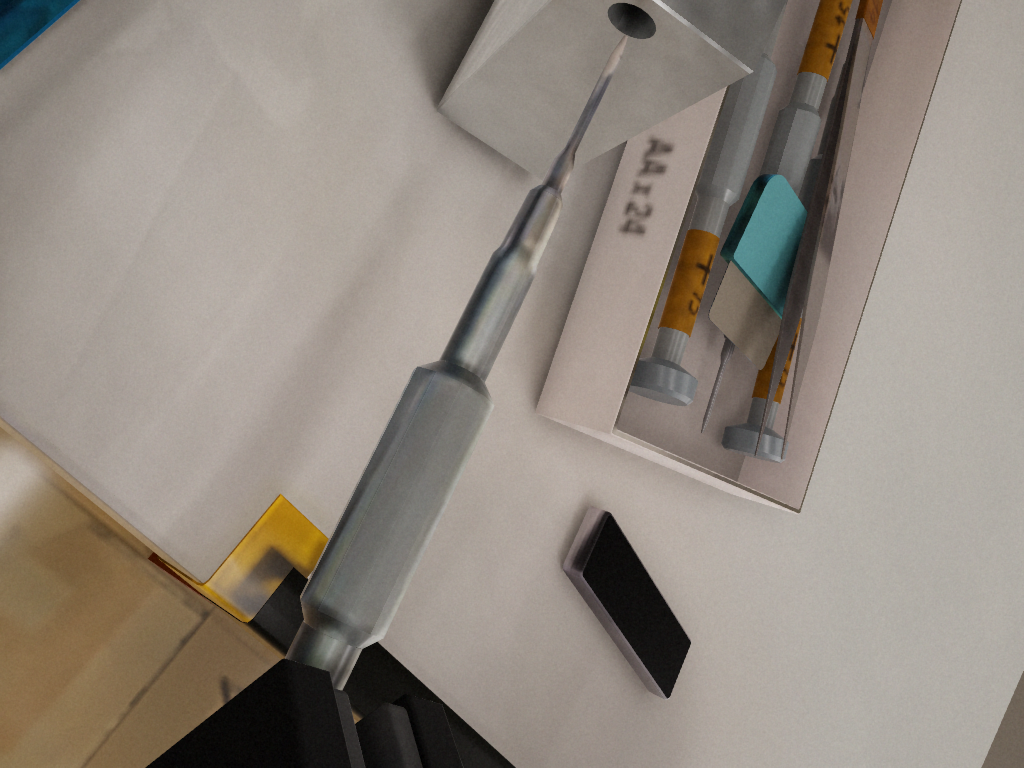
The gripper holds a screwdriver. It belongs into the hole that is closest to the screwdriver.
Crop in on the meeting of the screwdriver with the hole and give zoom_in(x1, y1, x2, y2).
zoom_in(500, 0, 750, 250)
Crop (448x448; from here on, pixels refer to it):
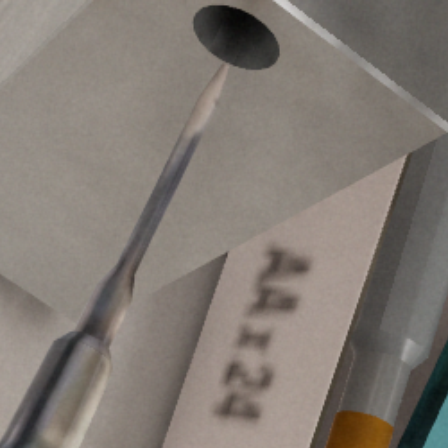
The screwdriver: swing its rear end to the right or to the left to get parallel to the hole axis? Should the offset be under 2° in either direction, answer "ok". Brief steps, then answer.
Leading end at [225, 66]
30 mm back along its center line: [62, 398]
If it were straight, that would be at [60, 396]
The difference has a component of 2.3 px to the right
At about 13.58 px/mm, that's 2.3 / 13.58 = 0.2 mm
Its rear end leans asin(0.2 / 30) = 0° that way
Final answer: ok
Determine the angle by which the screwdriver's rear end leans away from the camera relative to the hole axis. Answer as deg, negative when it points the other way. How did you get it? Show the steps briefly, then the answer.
If it were straight, the screwdriver would be seen about 58° from end-on
It's seen about 59° from end-on
Its rear end leans 59 - 58 = 1° further from the camera, so its leading end points nearer to the camera
Final answer: 1
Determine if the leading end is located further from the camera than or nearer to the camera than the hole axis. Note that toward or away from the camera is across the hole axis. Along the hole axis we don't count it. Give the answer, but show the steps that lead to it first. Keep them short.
Leading end at [225, 66], hole at [236, 38]
Gap along the axis ≈ 1.4 mm
Pushed straight in, it lands at [232, 51]
Its miss has a component of 13.6 px further from the camera
Scale that way ≈ 7.43 px/mm
Offset = 13.6 / 7.43 = 1.8 mm
Final answer: Further
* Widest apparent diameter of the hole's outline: 95 px
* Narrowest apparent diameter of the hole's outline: 54 px
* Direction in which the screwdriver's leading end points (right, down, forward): [0.42, -0.89, 0.20]
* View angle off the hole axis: 58°
